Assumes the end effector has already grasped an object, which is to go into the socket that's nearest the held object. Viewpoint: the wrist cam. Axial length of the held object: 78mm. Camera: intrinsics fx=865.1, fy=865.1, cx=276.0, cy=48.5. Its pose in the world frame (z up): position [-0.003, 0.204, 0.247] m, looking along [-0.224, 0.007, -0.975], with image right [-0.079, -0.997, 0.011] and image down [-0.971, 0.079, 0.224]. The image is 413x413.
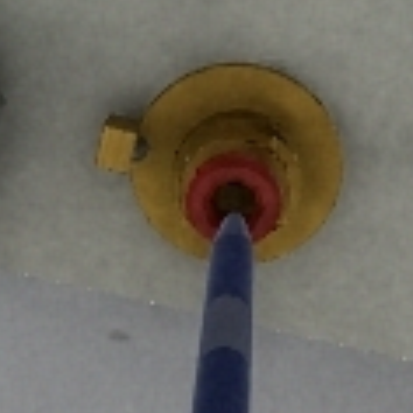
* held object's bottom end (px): [234, 220]
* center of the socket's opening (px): [233, 206]
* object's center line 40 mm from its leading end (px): [224, 366]
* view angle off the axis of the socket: 23.3°
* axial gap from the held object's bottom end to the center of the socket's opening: 1.7 mm
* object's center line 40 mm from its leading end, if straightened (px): [224, 340]
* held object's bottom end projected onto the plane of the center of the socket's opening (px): [235, 216]
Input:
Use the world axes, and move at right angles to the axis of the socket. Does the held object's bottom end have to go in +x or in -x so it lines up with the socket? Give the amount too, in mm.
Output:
+x, 2.0 mm
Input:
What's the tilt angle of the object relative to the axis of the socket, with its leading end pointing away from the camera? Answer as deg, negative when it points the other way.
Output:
-6.0
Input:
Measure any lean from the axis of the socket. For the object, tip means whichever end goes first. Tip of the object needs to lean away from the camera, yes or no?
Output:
Yes
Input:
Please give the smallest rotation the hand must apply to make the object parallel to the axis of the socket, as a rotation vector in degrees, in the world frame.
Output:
[1, 6, 0]
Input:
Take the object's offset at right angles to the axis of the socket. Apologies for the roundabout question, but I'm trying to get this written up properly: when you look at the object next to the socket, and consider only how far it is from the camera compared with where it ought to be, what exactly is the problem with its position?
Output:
It's too far from the camera
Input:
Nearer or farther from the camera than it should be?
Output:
farther
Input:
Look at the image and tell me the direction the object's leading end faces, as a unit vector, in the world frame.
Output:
[0.10, -0.01, -0.99]
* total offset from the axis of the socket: 2.1 mm
